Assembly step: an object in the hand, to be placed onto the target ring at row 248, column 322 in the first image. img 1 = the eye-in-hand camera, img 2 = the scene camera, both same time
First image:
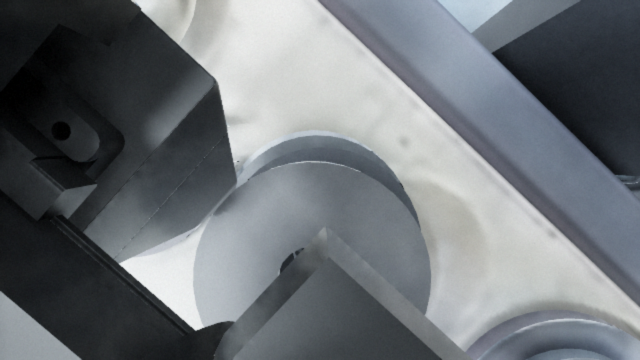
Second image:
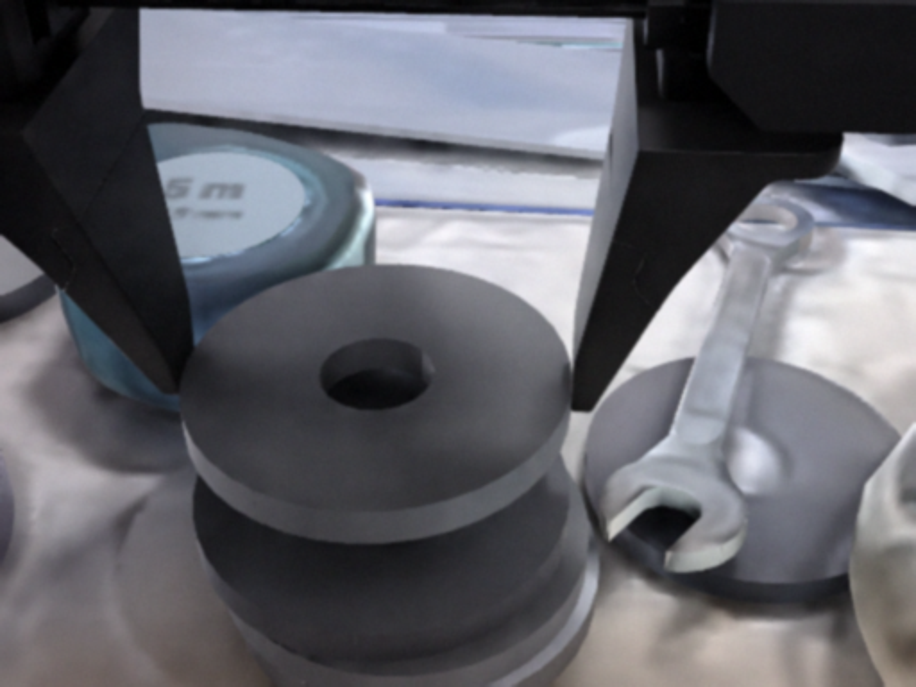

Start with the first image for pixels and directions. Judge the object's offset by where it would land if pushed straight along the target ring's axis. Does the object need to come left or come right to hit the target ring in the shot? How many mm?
Right, 3.4 mm

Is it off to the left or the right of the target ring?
left

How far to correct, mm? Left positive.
-3.4 mm

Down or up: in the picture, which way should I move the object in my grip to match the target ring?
up
